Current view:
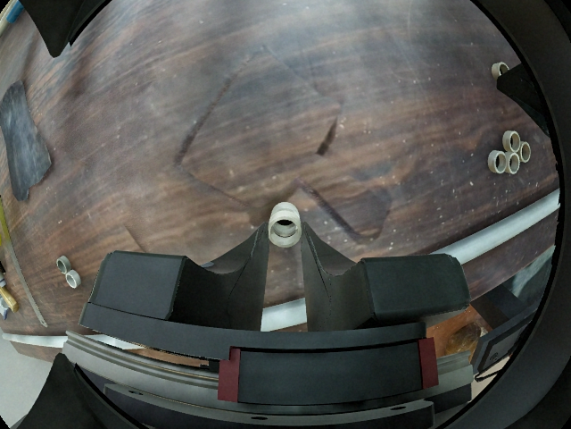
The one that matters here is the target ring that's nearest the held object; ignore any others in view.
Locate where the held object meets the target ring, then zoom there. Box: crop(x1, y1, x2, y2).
crop(240, 180, 340, 280)
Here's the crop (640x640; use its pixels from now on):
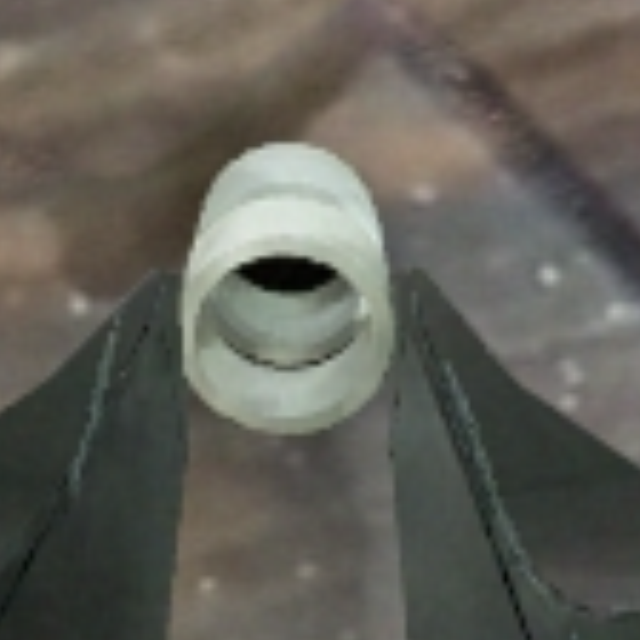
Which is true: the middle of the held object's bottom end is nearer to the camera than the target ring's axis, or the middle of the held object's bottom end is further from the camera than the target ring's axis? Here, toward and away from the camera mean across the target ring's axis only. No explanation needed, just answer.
Nearer
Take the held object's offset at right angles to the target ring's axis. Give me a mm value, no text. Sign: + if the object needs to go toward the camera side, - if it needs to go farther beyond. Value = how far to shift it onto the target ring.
-2
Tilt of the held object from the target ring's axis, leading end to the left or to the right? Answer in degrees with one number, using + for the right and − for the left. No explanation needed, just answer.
0
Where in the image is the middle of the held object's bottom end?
[287, 293]
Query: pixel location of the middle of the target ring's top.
[287, 274]
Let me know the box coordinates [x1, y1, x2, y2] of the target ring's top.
[189, 179, 385, 365]
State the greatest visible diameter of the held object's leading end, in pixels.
209 px
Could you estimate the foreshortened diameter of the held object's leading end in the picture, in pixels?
190 px
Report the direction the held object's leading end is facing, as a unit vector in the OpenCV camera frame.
[0.03, -0.36, 0.93]
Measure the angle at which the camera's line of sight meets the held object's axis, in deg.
24°
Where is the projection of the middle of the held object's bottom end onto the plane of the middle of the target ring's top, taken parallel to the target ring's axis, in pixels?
[289, 260]
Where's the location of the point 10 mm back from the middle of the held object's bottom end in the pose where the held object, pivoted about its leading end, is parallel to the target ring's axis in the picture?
[285, 329]
